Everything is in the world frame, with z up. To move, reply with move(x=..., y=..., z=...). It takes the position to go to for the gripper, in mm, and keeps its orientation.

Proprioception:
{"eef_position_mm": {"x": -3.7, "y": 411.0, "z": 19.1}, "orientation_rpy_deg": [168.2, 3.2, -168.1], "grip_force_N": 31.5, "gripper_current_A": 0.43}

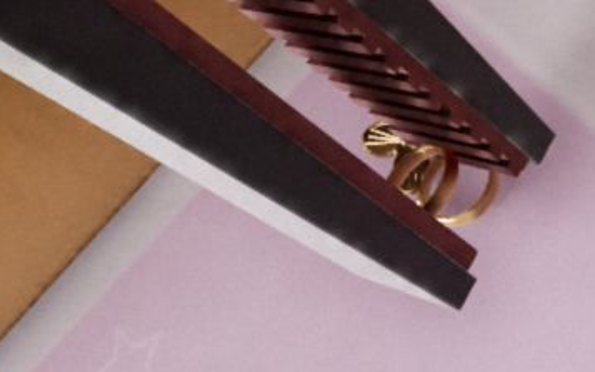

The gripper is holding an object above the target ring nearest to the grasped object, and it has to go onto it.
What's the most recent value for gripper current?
0.43 A
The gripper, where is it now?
{"x": -3.7, "y": 411.0, "z": 19.1}
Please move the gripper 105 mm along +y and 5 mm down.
move(x=-3.7, y=516.0, z=14.1)
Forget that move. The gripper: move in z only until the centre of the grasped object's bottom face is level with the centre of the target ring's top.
move(x=-3.7, y=411.0, z=8.1)
